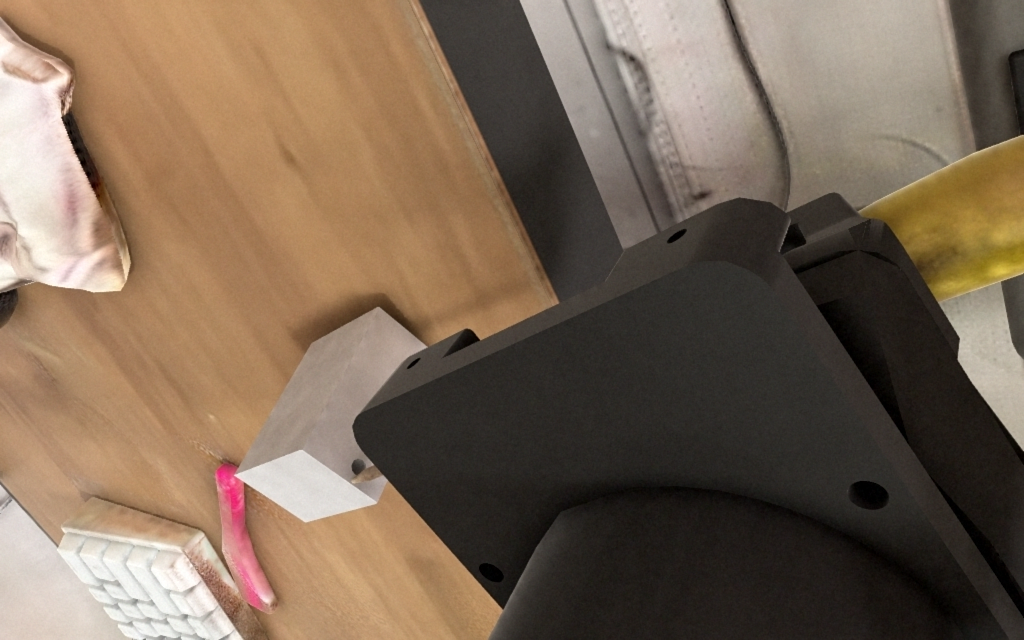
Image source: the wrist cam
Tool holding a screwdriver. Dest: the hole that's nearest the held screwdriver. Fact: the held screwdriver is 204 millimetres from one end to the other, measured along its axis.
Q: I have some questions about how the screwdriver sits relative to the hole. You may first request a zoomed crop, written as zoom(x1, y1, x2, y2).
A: zoom(290, 430, 390, 530)
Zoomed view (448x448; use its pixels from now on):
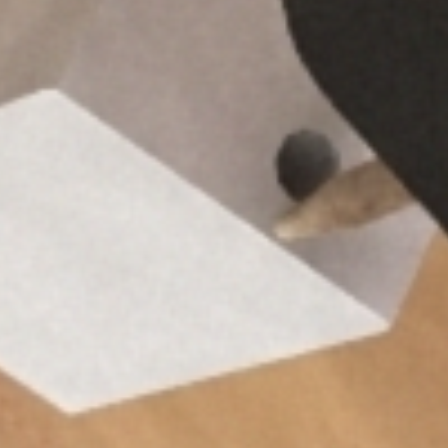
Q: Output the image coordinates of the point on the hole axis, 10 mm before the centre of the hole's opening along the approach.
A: [388, 141]
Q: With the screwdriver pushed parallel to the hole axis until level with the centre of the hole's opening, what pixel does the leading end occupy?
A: [282, 229]
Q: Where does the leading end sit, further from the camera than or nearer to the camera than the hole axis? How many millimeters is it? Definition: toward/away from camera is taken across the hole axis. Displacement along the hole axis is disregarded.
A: 3 mm nearer
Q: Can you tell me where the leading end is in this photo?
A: [283, 228]
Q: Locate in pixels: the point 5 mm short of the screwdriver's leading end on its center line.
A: [329, 209]
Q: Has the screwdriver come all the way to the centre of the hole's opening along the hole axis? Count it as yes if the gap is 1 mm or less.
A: yes
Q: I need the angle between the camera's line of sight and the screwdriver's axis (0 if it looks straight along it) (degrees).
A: 41
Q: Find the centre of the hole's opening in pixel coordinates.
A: [308, 167]
